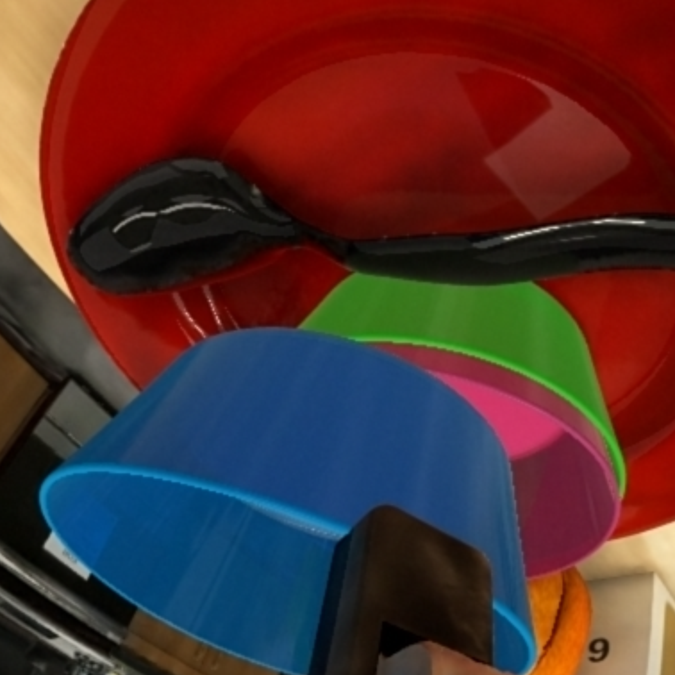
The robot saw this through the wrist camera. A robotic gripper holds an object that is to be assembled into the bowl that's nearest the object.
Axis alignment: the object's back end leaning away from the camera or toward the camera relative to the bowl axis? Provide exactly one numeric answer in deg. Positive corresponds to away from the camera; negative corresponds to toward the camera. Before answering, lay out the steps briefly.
If it were straight, the object would be seen about 59° from end-on
It's seen about 58° from end-on
Its back end leans 59 - 58 = 1° toward the camera, so its leading end points away from the camera
Answer: -1

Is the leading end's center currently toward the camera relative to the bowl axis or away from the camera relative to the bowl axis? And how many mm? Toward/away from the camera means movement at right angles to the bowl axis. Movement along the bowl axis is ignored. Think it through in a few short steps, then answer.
Leading end at (331, 452), bowl at (413, 499)
Gap along the axis ≈ 3.3 mm
Pushed straight in, it lands at (335, 442)
Its miss has a component of 31.6 px toward the camera
Scale that way ≈ 1.8 px/mm
Offset = 31.6 / 1.8 = 17.6 mm
Answer: toward, 17.6 mm

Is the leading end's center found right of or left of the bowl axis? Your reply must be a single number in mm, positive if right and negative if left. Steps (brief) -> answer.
Leading end at (331, 452), bowl at (413, 499)
Gap along the axis ≈ 3.3 mm
Pushed straight in, it lands at (335, 442)
Its miss has a component of 92.3 px left
Scale that way ≈ 3.55 px/mm
Offset = 92.3 / 3.55 = 26.0 mm
Answer: -26.0
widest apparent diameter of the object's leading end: 352 px
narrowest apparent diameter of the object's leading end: 193 px
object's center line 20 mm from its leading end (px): (309, 515)
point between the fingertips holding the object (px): (416, 548)
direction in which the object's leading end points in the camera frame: [0.26, -0.67, 0.69]
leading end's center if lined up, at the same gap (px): (411, 509)
